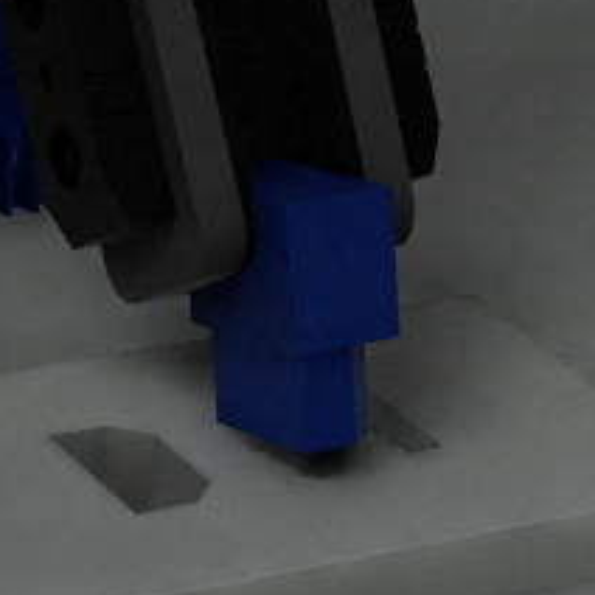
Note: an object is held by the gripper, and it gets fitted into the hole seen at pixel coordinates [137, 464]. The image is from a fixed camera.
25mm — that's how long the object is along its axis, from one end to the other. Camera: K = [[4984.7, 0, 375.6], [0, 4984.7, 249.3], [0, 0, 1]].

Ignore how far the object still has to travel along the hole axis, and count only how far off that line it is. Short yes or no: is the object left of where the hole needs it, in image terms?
No
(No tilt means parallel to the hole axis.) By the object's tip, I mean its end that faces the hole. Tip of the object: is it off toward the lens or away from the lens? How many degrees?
Toward the lens, 11°
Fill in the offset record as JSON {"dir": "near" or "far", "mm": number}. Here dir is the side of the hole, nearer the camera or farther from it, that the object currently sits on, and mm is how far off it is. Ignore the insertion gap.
{"dir": "far", "mm": 5}
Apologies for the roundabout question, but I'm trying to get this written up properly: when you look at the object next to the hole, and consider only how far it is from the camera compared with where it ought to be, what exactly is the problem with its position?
It's too far from the camera
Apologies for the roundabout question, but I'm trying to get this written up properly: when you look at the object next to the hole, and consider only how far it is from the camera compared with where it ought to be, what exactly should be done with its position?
Move it closer to the camera
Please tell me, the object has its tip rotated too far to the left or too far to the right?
Too far to the right.
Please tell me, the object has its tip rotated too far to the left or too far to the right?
Too far to the right.
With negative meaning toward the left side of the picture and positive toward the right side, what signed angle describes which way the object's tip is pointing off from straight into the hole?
+8°
